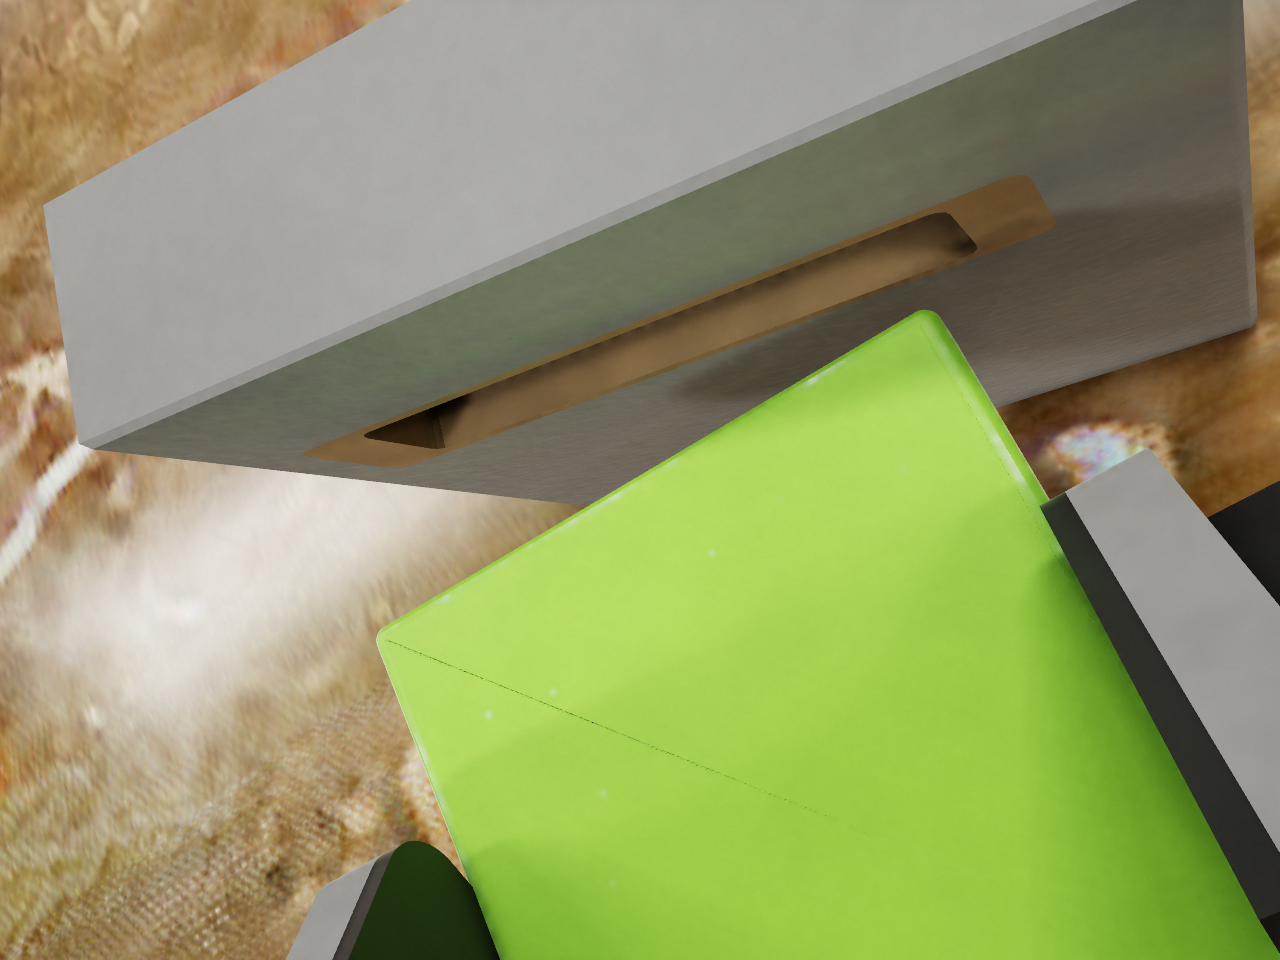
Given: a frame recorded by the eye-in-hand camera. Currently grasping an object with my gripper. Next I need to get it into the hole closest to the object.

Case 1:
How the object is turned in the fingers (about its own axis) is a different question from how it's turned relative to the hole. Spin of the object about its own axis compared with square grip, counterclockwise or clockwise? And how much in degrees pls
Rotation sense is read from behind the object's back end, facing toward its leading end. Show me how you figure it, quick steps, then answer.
Across its leading end, its midline runs from x=401, y=635 to x=941, y=318
Square in the fingers, that would run from x=402, y=635 to x=941, y=317
So it's rolled about 0°
So: 0 deg
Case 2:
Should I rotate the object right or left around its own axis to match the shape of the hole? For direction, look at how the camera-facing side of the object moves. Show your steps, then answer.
Across its leading end, its midline runs from x=401, y=635 to x=941, y=318
Matched to the hole, that would run from x=416, y=636 to x=935, y=310
So it's rolled about 5° right
So: left
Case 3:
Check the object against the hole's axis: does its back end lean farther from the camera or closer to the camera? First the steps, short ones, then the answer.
If it were straight, the object would be seen about 79° from end-on
It's seen about 72° from end-on
Its back end leans 79 - 72 = 7° closer to the camera, so its leading end points farther from the camera
So: closer
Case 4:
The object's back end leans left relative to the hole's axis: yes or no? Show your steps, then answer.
Leading end at x=652, y=487
30 mm back along its center line: x=833, y=871
If it were straight, that would be at x=750, y=895
The difference has a component of 85.5 px right
At about 14.56 px/mm, that's 85.5 / 14.56 = 5.9 mm
Its back end leans asin(5.9 / 30) = 11° that way, so its leading end points left
So: no
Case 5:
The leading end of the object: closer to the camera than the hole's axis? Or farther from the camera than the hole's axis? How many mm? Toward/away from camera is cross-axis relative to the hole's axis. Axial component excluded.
3.5 mm closer
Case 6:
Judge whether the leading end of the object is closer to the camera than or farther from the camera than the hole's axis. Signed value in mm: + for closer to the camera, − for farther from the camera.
3.5
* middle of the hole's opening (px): x=653, y=348
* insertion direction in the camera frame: [-0.23, -0.96, 0.19]
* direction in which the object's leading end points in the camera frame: [-0.40, -0.86, 0.32]
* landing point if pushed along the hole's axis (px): x=618, y=343
